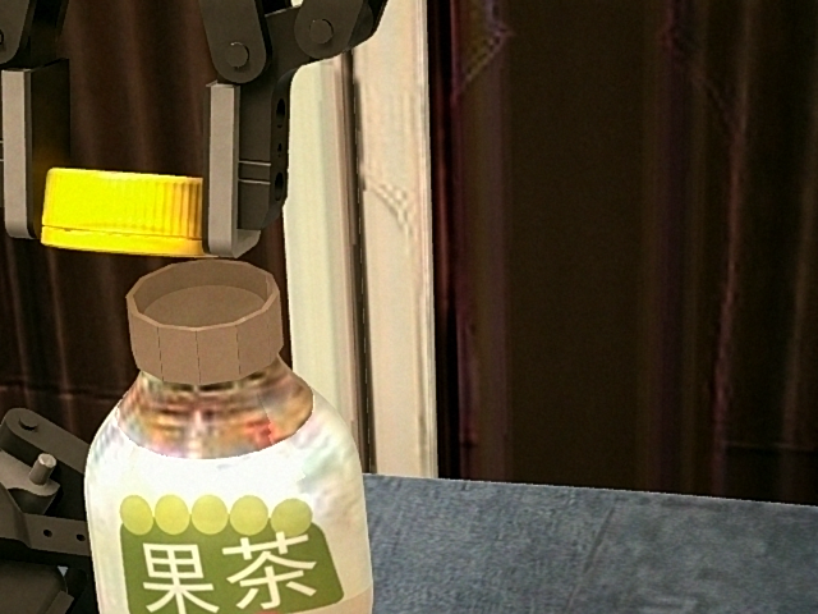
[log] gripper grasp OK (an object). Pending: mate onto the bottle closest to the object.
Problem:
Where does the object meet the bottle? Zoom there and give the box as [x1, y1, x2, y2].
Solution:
[0, 40, 410, 450]
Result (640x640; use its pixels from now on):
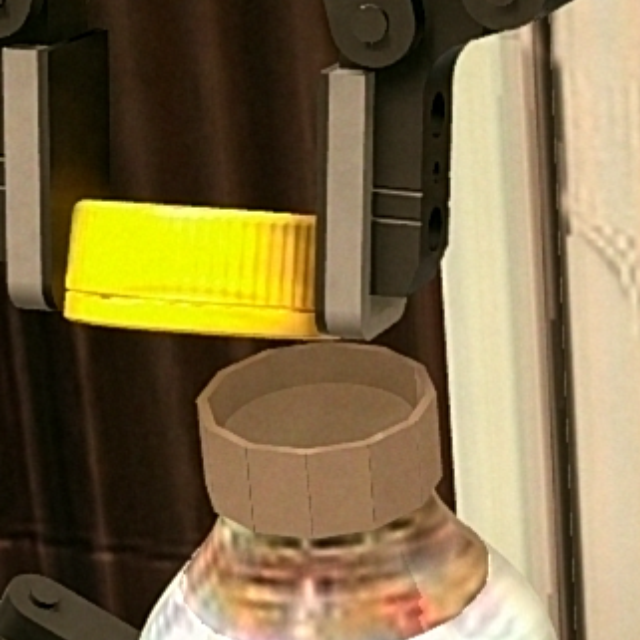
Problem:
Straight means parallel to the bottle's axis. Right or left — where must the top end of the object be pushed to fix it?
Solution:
It must be pushed to the left.
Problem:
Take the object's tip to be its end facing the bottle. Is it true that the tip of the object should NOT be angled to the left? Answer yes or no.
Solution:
yes
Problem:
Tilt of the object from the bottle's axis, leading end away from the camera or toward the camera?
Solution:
Toward
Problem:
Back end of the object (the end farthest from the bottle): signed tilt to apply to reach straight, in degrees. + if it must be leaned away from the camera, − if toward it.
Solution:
-24°
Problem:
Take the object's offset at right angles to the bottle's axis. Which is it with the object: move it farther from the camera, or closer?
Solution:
Move it closer to the camera, 4.9 mm.
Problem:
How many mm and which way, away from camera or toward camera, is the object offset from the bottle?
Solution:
4.9 mm away from the camera.
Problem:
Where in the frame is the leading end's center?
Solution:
(204, 328)
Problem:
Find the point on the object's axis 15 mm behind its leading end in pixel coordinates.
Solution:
(211, 222)
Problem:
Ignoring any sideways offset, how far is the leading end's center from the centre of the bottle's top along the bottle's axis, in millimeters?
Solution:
9.7 mm
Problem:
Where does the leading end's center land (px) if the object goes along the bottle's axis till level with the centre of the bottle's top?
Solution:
(211, 389)
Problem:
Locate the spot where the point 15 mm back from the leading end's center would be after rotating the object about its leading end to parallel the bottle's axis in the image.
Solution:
(195, 232)
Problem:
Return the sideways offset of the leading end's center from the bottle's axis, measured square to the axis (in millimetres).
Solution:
15.5 mm
